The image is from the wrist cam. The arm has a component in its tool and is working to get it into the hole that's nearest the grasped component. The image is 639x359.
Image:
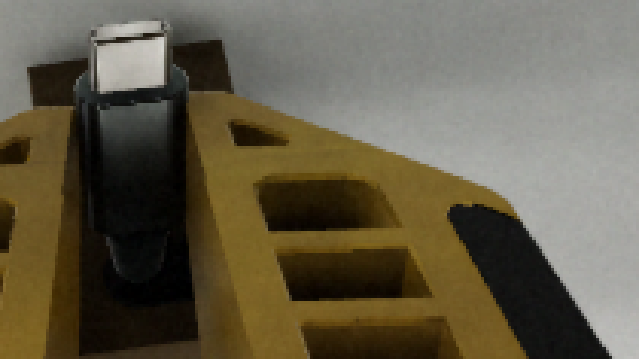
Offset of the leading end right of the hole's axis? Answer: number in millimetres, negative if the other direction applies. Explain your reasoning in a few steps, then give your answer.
Leading end at [138, 266], hole at [165, 271]
Gap along the axis ≈ 2.6 mm
Pushed straight in, it lands at [139, 277]
Its miss has a component of 26.4 px left
Scale that way ≈ 8.96 px/mm
Offset = 26.4 / 8.96 = 2.9 mm
Answer: -2.9
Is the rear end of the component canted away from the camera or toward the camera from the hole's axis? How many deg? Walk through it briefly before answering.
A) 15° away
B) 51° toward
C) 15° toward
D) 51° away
If it were straight, the component would be seen about 26° from end-on
It's seen about 41° from end-on
Its rear end leans 41 - 26 = 15° away from the camera, so its leading end points toward the camera
Answer: A
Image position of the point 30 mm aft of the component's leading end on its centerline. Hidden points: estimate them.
[130, 62]
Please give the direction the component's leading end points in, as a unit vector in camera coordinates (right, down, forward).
[0.08, 0.80, 0.60]
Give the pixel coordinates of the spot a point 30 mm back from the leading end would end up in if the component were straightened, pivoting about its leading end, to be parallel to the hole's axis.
[125, 128]
